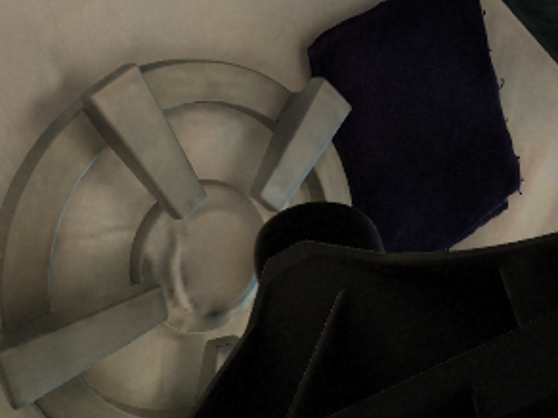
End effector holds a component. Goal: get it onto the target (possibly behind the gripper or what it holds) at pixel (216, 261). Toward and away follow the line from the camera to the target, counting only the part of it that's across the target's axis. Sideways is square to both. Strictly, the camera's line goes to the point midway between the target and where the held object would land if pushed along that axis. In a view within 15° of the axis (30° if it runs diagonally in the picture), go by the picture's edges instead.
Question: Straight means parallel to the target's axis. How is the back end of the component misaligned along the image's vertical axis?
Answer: Tilted down
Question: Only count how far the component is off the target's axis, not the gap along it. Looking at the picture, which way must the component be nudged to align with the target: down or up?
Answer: Down
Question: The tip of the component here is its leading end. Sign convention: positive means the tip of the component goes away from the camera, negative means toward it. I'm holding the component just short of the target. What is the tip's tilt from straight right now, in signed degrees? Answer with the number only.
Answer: 19.4
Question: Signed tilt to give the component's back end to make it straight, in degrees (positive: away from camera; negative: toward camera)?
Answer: +19.4°
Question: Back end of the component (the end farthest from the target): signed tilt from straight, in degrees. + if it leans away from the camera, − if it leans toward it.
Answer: -19.4°
